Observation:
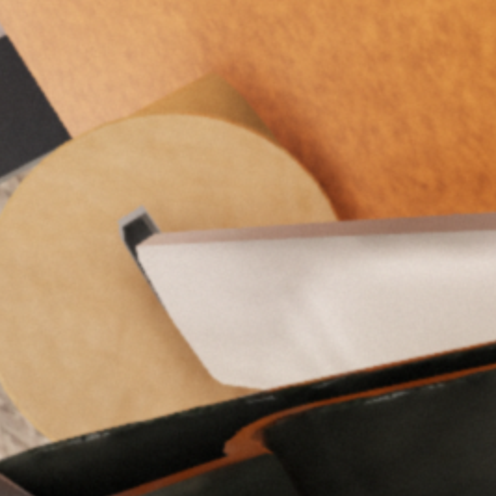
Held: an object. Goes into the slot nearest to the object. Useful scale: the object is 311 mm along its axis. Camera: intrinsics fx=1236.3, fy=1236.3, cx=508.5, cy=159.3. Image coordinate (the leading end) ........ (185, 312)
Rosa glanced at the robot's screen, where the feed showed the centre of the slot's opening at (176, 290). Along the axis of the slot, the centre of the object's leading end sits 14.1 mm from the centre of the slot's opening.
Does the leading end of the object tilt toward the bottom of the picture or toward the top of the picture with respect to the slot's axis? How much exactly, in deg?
up, 1 degree

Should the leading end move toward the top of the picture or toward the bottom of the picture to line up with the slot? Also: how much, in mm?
up, 4 mm

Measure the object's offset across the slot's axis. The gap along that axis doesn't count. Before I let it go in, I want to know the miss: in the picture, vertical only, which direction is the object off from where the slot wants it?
Down

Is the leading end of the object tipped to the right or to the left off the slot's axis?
left

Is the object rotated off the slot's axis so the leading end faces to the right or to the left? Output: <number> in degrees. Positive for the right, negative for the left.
-19

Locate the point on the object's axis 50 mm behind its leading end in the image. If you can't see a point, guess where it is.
(348, 323)

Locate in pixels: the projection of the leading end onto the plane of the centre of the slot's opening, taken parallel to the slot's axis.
(175, 311)
